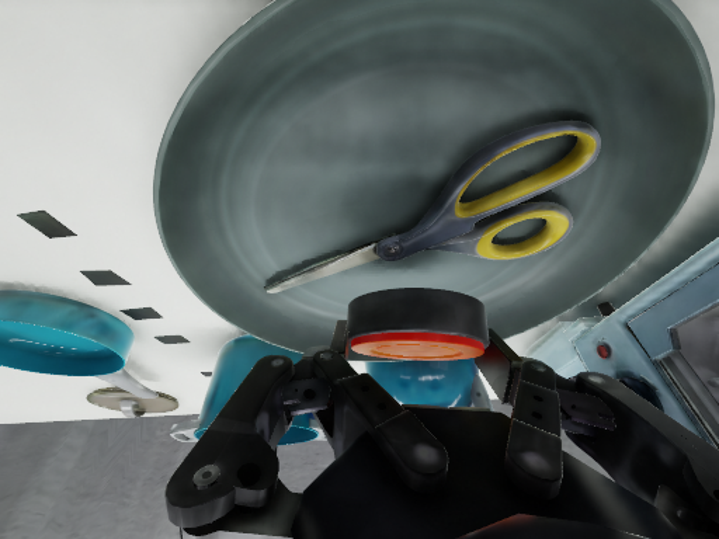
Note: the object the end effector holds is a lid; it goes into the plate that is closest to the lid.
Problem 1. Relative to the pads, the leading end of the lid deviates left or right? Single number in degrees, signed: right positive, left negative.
0.6

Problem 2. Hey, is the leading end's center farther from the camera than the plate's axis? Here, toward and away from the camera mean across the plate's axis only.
Yes

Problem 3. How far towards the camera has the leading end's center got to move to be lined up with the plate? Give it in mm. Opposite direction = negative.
10.5

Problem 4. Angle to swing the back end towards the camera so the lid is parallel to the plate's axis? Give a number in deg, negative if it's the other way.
14.2

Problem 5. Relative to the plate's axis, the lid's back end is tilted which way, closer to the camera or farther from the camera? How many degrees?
14.2° farther

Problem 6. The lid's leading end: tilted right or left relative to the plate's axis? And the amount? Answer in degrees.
9.5° right

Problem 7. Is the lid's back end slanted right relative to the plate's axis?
No
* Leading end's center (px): (414, 309)
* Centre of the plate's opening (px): (412, 275)
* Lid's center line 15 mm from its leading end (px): (414, 336)
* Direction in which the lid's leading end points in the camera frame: [0.06, -0.92, 0.39]
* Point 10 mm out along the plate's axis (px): (415, 290)
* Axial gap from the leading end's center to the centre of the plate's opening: 15.4 mm
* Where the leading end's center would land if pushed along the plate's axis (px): (410, 286)
